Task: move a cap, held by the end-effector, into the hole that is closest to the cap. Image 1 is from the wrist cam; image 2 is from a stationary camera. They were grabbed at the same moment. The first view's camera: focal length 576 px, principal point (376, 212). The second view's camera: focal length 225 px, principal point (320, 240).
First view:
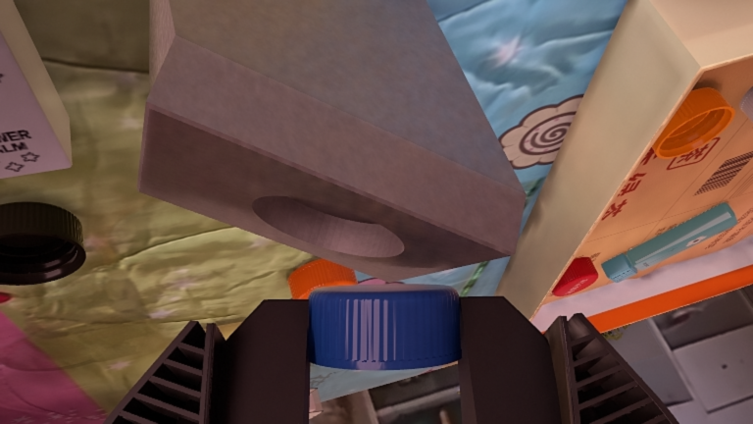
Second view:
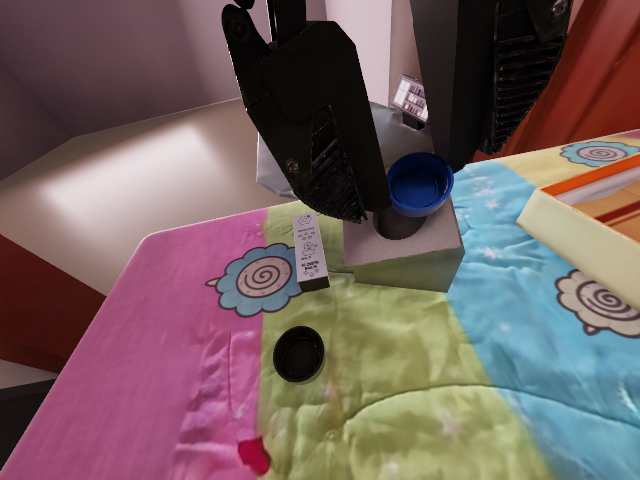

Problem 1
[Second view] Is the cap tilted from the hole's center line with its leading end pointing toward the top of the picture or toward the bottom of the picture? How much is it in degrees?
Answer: 6.8° up
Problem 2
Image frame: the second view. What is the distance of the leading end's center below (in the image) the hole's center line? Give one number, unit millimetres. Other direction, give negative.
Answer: -5.8
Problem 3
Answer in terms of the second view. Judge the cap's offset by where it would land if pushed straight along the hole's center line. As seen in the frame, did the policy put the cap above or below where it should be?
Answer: Above
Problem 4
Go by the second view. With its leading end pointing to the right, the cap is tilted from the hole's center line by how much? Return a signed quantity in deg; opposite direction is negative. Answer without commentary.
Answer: -20.2
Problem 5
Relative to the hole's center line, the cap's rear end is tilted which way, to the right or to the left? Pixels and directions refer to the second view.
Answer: right
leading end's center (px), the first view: (383, 287)
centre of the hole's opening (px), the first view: (327, 229)
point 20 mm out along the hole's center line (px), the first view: (300, 320)
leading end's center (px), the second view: (415, 192)
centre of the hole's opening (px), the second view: (398, 213)
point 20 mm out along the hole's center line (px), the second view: (385, 200)
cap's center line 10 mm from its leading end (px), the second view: (417, 184)
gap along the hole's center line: 9.0 mm
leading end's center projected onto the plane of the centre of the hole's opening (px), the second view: (419, 198)
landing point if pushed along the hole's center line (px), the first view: (393, 246)
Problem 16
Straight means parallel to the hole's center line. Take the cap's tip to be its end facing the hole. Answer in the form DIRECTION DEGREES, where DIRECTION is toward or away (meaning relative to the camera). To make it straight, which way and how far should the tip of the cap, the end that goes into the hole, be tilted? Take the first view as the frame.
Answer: away 13.6
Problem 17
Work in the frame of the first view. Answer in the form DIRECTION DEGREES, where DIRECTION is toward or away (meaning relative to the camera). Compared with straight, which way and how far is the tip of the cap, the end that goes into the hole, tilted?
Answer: toward 13.6
